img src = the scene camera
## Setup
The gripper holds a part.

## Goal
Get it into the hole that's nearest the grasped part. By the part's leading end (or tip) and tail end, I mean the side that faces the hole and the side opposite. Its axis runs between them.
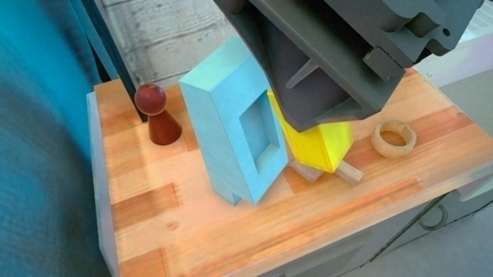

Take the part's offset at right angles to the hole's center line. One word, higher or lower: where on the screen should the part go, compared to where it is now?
lower
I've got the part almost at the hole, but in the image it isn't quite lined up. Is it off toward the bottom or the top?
top
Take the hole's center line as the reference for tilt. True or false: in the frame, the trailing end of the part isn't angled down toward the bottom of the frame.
True
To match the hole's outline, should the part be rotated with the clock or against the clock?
with
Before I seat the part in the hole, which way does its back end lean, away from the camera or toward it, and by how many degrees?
Toward the camera, by 8 degrees.
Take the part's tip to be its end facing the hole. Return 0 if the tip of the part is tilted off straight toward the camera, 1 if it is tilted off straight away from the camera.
1
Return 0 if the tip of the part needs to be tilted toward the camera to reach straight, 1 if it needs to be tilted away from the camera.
0
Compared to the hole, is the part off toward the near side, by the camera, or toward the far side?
Toward the near side, 16.7 mm.
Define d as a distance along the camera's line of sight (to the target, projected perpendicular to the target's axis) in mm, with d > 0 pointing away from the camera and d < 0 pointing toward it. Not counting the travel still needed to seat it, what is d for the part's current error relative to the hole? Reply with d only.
-16.7
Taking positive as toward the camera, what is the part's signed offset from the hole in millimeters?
+16.7 mm
